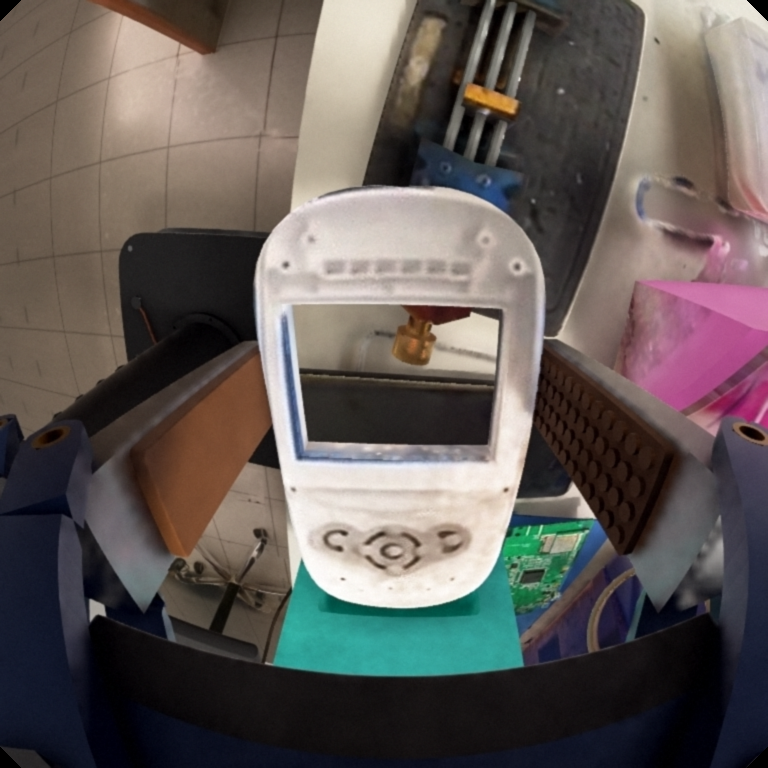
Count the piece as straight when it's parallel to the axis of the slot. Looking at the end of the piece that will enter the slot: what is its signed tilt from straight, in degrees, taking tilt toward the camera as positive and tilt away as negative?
7°
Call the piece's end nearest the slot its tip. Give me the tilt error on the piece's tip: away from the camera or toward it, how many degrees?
Toward the camera, 7°
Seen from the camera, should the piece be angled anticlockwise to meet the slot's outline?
No
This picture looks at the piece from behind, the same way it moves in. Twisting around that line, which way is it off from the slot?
Counterclockwise.
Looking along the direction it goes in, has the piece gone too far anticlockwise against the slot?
Yes
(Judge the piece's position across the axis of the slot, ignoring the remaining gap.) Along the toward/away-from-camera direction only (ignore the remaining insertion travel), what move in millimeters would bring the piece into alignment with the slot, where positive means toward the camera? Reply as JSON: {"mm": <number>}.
{"mm": -7}
